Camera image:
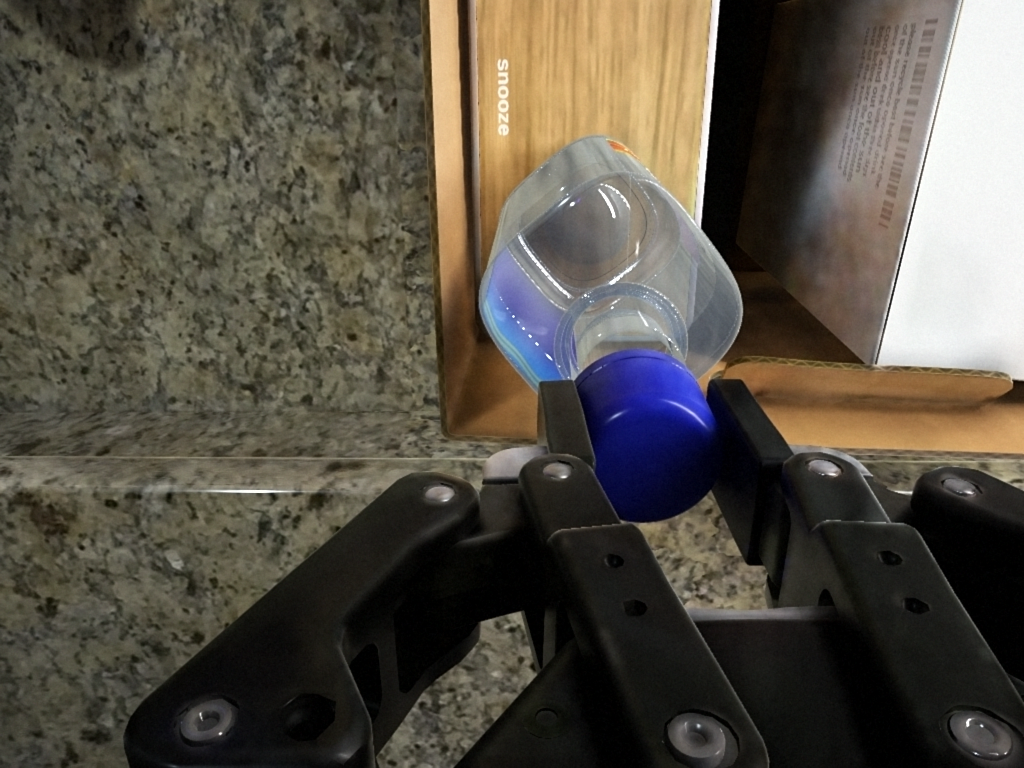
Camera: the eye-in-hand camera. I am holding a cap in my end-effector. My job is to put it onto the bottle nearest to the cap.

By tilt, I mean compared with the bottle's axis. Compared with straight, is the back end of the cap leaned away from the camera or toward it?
Away from the camera
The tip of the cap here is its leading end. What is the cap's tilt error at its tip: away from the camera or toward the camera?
The tip is off by 6° toward the camera.
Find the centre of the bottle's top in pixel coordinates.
(629, 378)
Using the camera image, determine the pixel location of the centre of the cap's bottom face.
(632, 411)
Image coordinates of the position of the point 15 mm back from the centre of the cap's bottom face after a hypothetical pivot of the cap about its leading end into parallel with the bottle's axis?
(639, 442)
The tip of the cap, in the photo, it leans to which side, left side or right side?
left
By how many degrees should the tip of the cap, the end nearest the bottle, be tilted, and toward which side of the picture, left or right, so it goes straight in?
2° to the right
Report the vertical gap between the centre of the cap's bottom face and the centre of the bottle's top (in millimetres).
4
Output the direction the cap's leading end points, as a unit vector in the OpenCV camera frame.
[-0.03, -0.46, 0.89]
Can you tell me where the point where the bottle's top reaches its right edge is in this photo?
(686, 364)
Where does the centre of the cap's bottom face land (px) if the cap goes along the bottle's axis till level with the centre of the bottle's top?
(630, 404)
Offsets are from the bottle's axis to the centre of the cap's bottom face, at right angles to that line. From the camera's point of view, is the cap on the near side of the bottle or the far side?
The far side.
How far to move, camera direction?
6 mm toward the camera.
